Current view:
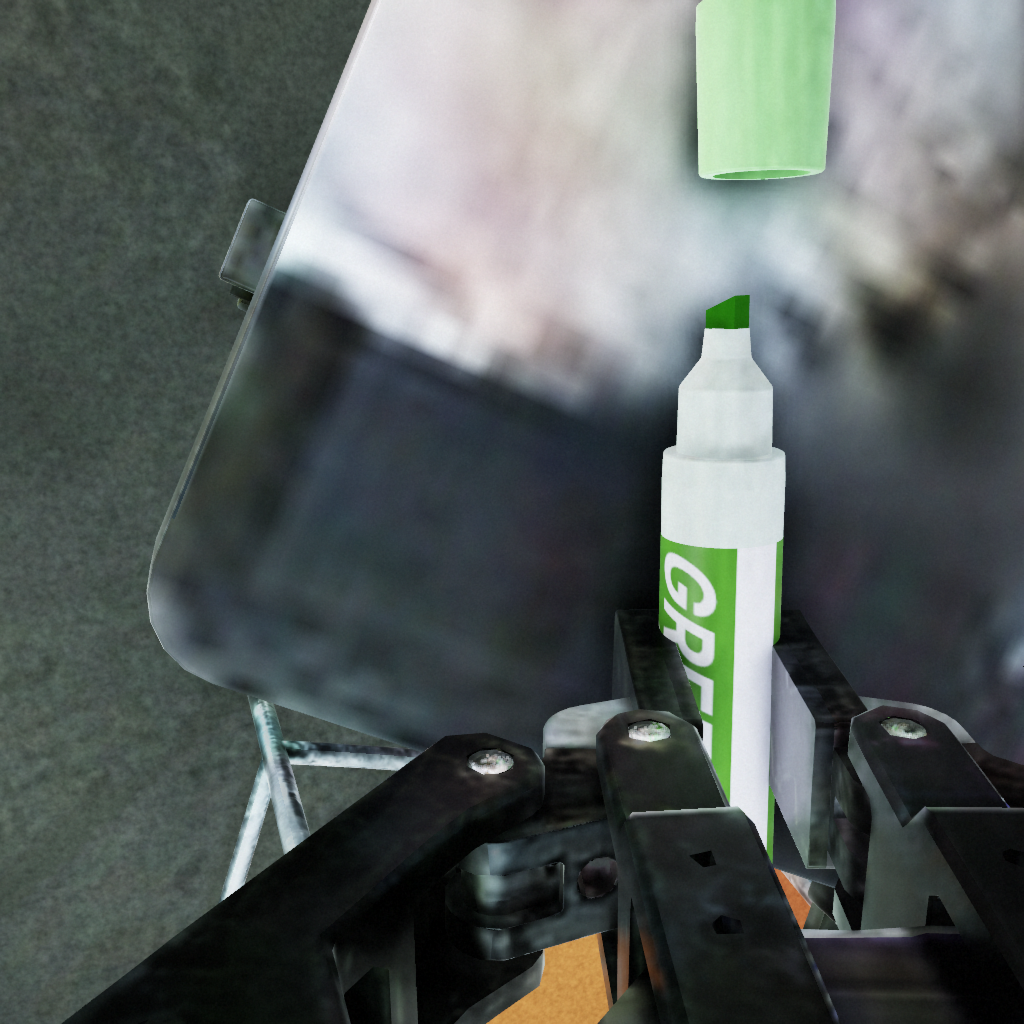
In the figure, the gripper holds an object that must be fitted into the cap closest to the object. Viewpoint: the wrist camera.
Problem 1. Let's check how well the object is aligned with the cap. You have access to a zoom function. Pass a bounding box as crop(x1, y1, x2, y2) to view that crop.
crop(530, 10, 960, 440)
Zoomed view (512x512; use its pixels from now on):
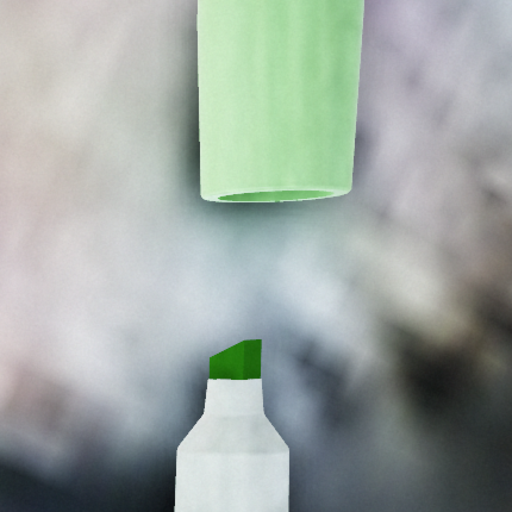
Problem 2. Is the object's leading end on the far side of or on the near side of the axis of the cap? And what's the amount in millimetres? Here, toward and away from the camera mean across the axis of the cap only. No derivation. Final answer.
8.9 mm to the near side
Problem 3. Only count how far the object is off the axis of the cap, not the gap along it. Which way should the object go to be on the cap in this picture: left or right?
right
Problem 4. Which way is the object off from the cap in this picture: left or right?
left
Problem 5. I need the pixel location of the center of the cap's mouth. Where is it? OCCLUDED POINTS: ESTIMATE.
(275, 196)
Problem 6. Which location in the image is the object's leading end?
(240, 339)
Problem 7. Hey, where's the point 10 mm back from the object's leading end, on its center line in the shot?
(237, 427)
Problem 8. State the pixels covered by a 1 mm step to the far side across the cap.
0.8
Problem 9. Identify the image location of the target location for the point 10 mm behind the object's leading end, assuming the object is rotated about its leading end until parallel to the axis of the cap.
(238, 427)
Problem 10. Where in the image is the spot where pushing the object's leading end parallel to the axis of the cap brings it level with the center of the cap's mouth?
(242, 190)
